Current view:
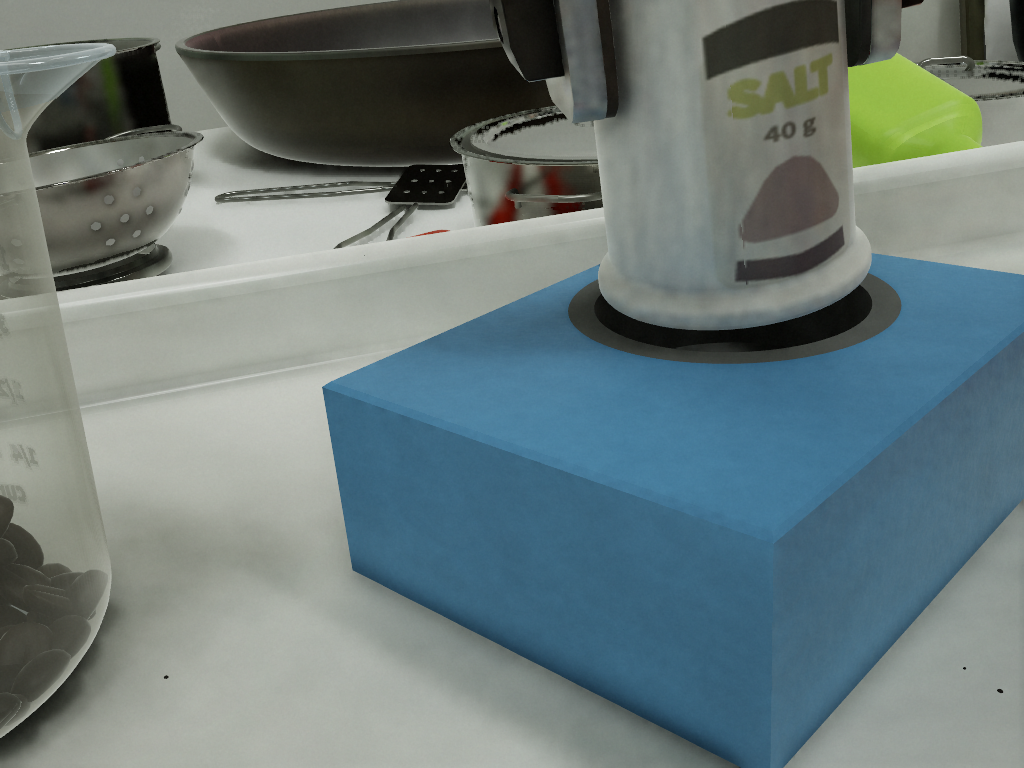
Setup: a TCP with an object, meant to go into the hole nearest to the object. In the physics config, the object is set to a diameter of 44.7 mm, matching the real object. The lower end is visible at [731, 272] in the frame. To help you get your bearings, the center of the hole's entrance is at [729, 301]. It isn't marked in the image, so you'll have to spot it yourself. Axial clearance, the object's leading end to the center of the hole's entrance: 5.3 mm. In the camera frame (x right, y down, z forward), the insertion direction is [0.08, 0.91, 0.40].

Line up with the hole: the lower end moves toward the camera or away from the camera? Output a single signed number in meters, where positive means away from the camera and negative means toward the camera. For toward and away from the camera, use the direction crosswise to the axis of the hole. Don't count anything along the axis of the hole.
0.0006
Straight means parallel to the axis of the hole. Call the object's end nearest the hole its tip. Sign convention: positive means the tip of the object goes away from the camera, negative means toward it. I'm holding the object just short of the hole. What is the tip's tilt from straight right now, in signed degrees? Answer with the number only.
6
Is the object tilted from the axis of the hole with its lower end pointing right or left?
right
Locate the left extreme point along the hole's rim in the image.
[594, 303]
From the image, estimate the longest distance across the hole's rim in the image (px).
277
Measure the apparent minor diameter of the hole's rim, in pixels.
92
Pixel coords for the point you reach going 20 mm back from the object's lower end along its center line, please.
[722, 157]
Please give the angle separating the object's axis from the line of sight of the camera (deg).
66
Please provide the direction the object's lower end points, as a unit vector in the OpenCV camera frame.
[0.17, 0.87, 0.47]
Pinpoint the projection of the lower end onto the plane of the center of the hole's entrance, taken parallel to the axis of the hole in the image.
[731, 302]
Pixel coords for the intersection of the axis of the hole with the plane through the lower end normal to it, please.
[729, 271]
